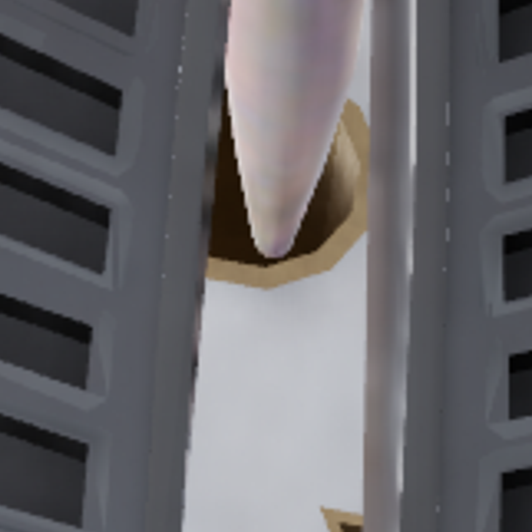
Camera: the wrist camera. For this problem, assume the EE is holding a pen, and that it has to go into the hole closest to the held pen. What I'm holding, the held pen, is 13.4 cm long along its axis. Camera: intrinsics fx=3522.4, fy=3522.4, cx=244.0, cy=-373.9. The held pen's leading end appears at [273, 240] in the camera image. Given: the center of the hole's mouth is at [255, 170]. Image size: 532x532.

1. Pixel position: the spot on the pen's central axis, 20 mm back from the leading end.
[289, 69]
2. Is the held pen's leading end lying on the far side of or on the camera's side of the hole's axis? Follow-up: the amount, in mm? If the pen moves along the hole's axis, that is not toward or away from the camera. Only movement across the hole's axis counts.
camera's side, 5.8 mm
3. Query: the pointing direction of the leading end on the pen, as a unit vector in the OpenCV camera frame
[-0.03, 0.57, 0.82]
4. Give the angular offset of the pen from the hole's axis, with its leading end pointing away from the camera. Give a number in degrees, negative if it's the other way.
0
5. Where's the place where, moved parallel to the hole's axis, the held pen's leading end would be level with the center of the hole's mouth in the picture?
[269, 267]
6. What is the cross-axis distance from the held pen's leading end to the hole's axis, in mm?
6.0 mm
